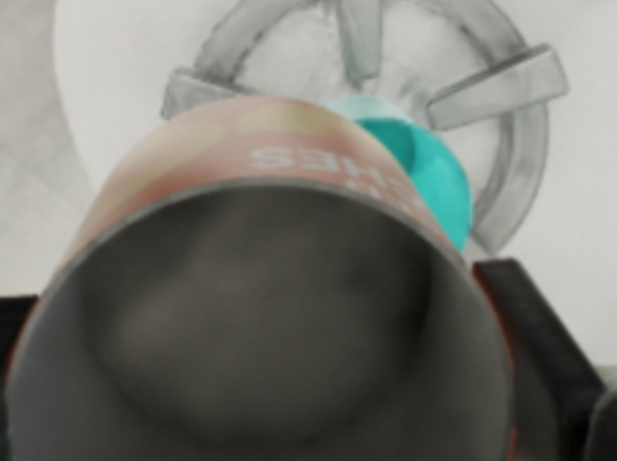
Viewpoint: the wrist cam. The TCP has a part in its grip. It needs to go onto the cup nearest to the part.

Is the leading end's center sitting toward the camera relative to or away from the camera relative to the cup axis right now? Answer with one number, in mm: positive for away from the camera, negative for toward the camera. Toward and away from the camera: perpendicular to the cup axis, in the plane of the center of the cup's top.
-10

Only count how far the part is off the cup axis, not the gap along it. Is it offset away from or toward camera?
Toward

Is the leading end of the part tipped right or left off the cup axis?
left

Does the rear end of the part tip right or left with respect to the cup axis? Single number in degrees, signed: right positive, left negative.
4

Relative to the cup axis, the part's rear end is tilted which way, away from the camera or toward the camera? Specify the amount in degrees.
away, 1 deg
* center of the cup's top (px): (378, 211)
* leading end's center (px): (258, 264)
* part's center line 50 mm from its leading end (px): (264, 404)
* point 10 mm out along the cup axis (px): (382, 223)
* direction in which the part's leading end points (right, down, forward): [-0.08, -0.14, 0.99]
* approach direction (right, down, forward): [-0.02, -0.12, 0.99]
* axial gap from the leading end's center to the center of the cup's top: 59 mm
